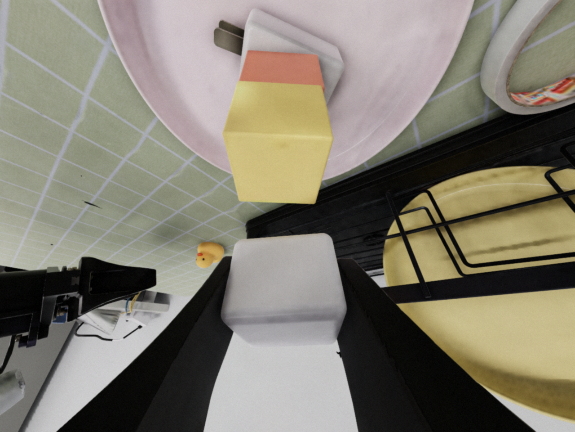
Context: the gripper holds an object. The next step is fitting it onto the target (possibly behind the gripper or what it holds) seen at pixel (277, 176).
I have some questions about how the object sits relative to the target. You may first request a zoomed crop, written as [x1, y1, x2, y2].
[130, 80, 480, 430]
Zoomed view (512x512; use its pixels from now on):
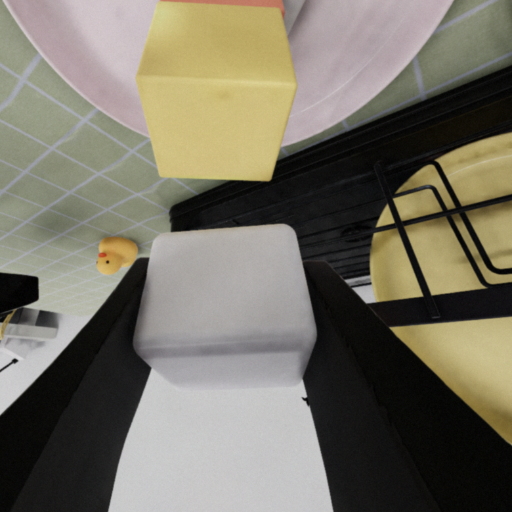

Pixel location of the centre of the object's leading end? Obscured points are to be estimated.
(229, 262)

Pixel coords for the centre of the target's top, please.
(216, 141)

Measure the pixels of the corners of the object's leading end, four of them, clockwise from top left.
(153, 228), (292, 218), (285, 286), (184, 293)

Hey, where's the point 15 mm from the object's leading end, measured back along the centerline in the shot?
(230, 317)

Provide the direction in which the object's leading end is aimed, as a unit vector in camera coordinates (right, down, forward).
[-0.02, -0.72, 0.69]

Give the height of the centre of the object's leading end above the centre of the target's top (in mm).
23.7 mm

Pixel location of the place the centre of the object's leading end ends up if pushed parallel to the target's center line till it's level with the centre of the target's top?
(229, 190)

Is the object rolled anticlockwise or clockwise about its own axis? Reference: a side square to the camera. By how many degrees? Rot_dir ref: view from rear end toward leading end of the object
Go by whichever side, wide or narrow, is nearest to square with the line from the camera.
anticlockwise, 5.2 degrees

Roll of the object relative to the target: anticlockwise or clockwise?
anticlockwise

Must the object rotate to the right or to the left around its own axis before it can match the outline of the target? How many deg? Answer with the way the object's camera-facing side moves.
right, 8.5 degrees

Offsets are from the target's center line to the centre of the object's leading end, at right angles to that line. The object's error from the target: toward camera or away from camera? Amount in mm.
Away from camera, 22.1 mm.

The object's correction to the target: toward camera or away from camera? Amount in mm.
Toward camera, 22.1 mm.

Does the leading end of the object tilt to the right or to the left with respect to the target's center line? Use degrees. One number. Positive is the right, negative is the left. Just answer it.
-0.4

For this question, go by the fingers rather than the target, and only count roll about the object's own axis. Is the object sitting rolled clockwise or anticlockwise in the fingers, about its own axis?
anticlockwise

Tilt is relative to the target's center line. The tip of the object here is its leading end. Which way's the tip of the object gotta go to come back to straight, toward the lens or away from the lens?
Toward

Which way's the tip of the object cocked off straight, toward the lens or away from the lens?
Away
